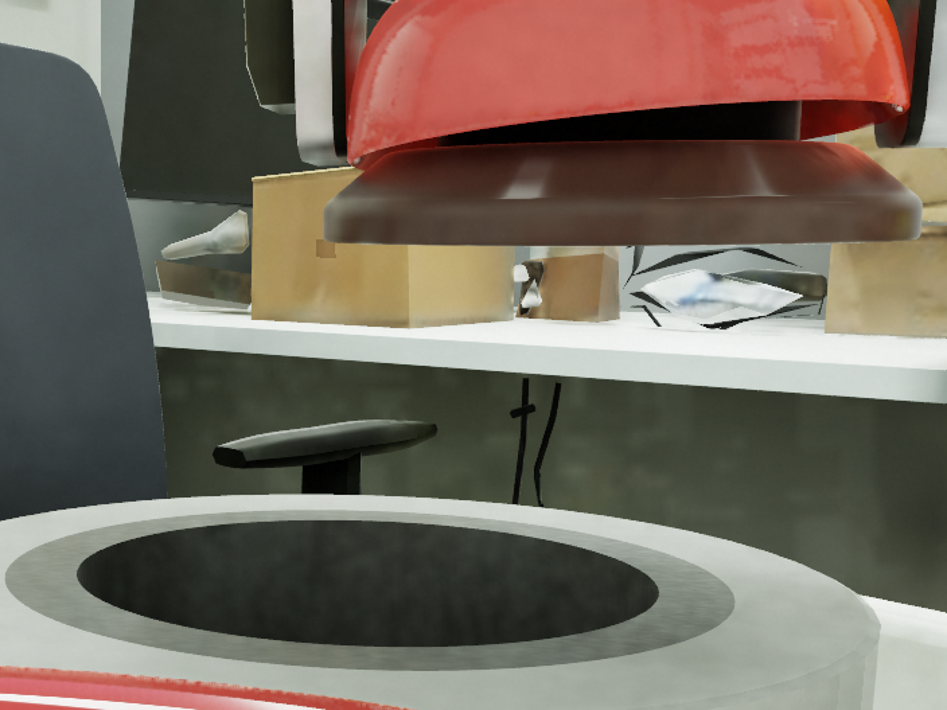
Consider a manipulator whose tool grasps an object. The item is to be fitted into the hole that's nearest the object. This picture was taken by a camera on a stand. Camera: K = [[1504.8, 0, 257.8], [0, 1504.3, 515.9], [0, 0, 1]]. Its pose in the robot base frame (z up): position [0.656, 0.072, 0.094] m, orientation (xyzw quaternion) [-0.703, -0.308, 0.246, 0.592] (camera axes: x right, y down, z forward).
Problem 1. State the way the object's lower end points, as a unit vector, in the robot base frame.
[0.00, 0.03, -1.00]
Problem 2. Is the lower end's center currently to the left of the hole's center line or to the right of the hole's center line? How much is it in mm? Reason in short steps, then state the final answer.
Lower end at [609, 239], hole at [364, 571]
Gap along the axis ≈ 43.4 mm
Pushed straight in, it lands at [589, 574]
Its miss has a component of 225.3 px right
Scale that way ≈ 7.71 px/mm
Offset = 225.3 / 7.71 = 29.2 mm
Answer: Right, 29.2 mm
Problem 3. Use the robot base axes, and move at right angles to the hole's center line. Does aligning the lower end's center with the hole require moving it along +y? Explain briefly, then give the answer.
Move right ≈ -29.2 mm, along [0.79, 0.61, 0.00]
Move to the far side ≈ -5.0 mm, along [-0.61, 0.79, 0.00]
y: -29.2 × 0.61 + -5.0 × 0.79 = -21.8 mm
Answer: No
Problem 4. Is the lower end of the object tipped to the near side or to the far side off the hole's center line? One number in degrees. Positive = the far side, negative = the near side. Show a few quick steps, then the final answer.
If it were straight, the object would be seen about 90° from end-on
It's seen about 89° from end-on
Its top leans 90 - 89 = 1° to the near side, so its lower end points to the far side
Answer: 1
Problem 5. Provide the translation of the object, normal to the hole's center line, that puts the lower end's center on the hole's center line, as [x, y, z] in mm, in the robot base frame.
[-20.1, -21.9, 0.0]
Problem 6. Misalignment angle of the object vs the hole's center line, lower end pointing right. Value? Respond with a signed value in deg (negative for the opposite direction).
1
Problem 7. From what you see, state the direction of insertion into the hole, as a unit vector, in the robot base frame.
[0.00, 0.00, -1.00]
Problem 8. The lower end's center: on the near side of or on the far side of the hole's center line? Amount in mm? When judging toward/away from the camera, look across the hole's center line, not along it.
Far side, 5.0 mm
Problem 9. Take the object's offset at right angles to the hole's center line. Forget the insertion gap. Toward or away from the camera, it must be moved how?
Toward the camera
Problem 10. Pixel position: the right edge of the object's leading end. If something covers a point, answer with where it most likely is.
[909, 237]
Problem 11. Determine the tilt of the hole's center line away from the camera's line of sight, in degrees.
78°
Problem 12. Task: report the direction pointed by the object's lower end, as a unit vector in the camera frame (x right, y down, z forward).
[0.01, 0.98, 0.20]
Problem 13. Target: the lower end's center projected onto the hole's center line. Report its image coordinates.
[374, 234]
